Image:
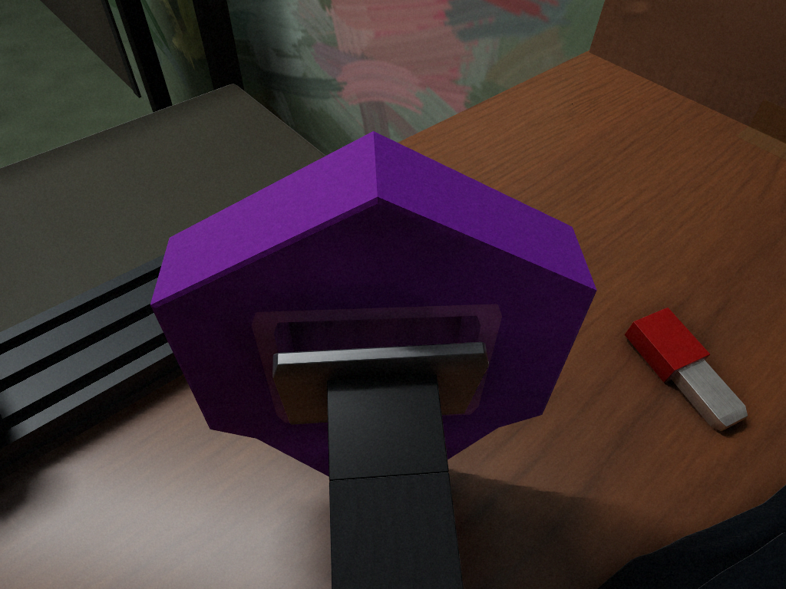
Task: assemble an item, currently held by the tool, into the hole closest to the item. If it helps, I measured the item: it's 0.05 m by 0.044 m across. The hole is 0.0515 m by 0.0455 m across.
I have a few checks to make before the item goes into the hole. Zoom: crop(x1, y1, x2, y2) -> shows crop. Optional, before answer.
crop(200, 139, 650, 589)
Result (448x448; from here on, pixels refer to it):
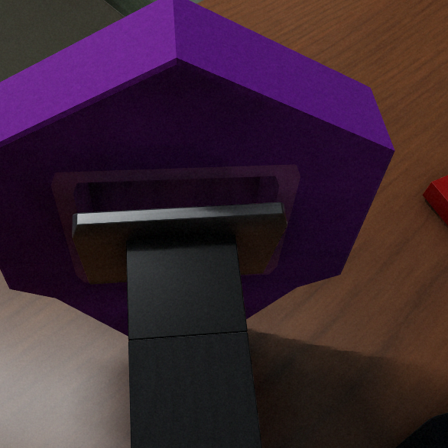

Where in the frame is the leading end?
(177, 236)

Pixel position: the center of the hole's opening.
(177, 230)

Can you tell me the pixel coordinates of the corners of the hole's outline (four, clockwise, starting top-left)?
(70, 183), (281, 175), (261, 268), (92, 275)

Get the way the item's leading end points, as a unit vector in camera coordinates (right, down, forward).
[-0.08, -0.87, 0.49]

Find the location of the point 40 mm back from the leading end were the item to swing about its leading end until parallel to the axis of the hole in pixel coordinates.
(185, 392)

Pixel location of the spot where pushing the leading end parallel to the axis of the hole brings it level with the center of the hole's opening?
(177, 222)

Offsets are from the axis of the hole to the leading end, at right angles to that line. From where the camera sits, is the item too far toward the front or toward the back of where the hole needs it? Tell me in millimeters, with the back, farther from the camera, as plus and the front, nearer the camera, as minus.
-4.0 mm

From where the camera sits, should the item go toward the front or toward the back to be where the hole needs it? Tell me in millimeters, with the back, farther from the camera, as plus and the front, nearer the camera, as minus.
+4.0 mm

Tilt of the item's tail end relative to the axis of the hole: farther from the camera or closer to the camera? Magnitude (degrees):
farther, 11°

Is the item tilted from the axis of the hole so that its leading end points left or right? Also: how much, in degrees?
left, 1°

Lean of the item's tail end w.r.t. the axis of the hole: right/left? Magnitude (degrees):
right, 1°

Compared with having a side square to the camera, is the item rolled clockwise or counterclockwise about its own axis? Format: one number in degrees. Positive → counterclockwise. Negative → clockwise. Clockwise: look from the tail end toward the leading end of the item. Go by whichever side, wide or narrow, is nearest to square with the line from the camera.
-3
